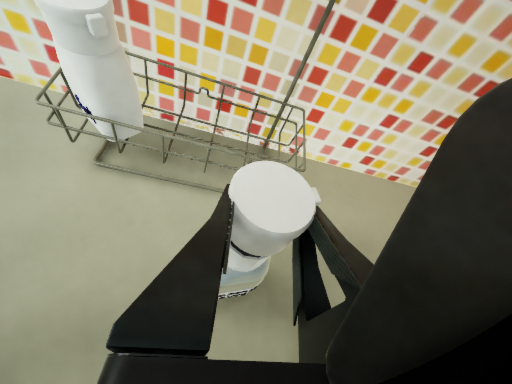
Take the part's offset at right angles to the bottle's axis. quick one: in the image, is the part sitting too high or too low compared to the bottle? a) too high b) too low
a
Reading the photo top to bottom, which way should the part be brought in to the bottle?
Toward the bottom
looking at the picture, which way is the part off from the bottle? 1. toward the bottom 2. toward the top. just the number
2
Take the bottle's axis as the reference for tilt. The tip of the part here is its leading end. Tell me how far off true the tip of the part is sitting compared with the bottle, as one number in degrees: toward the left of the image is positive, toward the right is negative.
-3°
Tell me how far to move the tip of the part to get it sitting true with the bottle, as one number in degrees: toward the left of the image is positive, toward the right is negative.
3°
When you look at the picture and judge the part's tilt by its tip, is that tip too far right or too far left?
The tip is too far right.
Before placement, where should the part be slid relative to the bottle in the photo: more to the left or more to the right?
It should be slid more to the left.
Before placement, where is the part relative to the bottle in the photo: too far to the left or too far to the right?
It's too far to the right.
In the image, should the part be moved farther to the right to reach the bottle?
No
